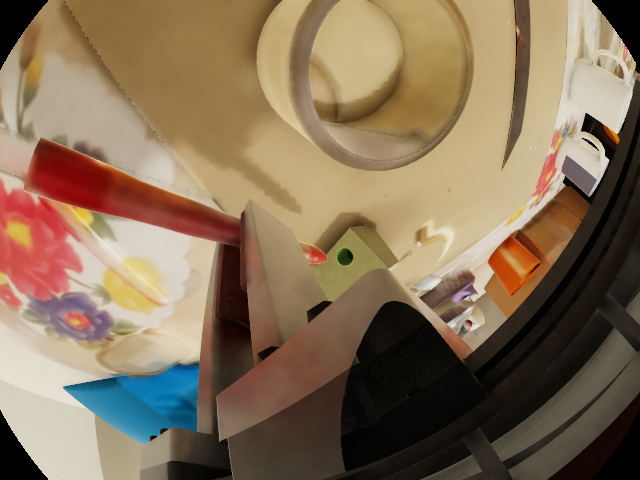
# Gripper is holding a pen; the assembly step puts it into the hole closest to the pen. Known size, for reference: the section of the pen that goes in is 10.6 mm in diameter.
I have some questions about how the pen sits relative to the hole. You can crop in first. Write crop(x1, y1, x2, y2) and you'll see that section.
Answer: crop(290, 220, 390, 320)
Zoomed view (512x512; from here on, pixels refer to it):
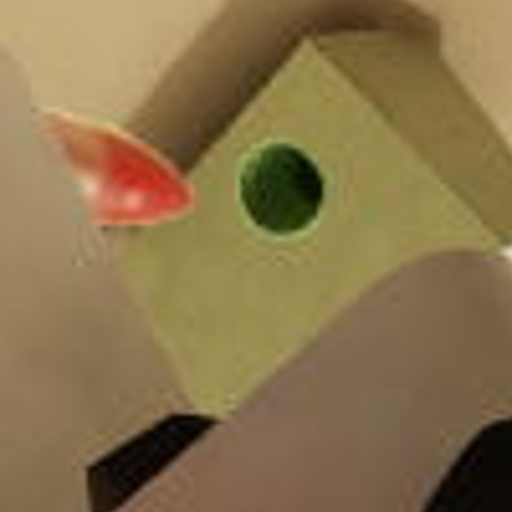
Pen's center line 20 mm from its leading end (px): x=103, y=176
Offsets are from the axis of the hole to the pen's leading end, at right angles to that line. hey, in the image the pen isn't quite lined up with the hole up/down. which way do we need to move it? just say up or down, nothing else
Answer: down
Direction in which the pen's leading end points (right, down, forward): [0.43, 0.19, 0.89]
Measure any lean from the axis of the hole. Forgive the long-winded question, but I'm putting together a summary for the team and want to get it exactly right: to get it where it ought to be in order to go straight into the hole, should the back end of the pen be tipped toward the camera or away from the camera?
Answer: Away
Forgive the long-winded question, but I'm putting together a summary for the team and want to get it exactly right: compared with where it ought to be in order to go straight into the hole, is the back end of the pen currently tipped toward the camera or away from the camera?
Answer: Toward
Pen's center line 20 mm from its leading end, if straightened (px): x=91, y=224
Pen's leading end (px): x=179, y=198
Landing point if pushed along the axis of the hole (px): x=284, y=166
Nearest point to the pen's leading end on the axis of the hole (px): x=174, y=225
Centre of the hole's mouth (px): x=280, y=189
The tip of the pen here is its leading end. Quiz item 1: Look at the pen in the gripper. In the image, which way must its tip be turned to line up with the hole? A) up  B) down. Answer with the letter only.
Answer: A
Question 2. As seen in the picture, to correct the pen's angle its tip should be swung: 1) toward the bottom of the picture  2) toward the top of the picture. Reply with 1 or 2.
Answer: 2
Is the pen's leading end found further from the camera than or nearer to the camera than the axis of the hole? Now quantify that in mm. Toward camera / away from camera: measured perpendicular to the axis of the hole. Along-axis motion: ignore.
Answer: Nearer, 1.8 mm
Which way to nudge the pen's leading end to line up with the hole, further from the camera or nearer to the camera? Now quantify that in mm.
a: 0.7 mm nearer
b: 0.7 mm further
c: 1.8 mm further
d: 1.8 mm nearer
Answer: c
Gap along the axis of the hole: 32.0 mm
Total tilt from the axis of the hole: 15.7 degrees
